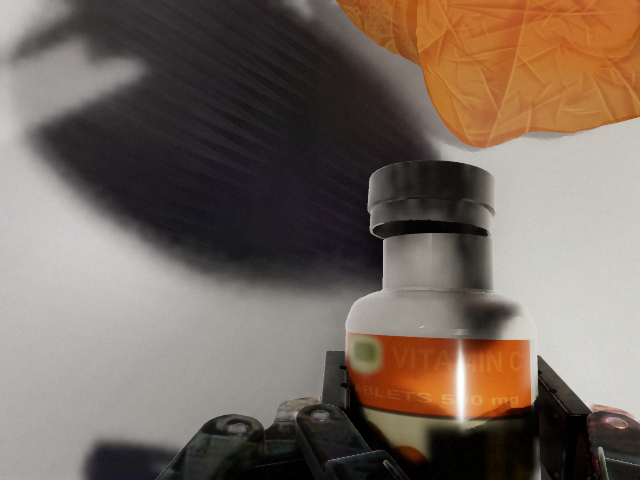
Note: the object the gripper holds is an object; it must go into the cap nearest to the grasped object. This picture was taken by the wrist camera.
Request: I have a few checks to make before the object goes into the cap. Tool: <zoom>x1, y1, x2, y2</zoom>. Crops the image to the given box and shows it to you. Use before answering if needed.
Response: <zoom>260, 100, 640, 480</zoom>
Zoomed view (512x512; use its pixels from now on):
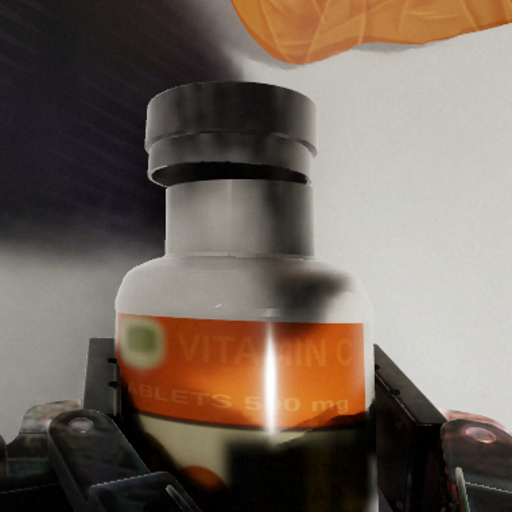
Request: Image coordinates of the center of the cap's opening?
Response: [227, 180]
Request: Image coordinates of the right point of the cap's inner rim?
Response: [307, 183]
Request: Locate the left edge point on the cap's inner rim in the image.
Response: [150, 177]
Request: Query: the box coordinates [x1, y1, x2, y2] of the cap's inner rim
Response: [151, 161, 306, 195]
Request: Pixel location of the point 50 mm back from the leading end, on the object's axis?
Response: [239, 418]
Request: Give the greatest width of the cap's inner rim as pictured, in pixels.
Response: 156 px
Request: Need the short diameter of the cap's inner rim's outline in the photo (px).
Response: 34 px
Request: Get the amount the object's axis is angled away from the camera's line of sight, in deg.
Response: 82 deg
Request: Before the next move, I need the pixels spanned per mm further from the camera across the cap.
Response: 0.9
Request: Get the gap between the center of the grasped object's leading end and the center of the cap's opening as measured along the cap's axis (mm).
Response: 2.9 mm
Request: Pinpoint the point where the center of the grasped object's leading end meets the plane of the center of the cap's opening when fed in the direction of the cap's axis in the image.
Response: [239, 178]
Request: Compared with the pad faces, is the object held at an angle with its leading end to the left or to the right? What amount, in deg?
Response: Right, 1 deg
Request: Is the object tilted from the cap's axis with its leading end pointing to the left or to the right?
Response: Left
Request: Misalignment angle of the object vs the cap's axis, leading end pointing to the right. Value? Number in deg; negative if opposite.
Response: -3
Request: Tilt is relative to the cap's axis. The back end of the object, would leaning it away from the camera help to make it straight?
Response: No
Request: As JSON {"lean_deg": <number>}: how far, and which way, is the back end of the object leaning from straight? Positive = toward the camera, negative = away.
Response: {"lean_deg": -4}
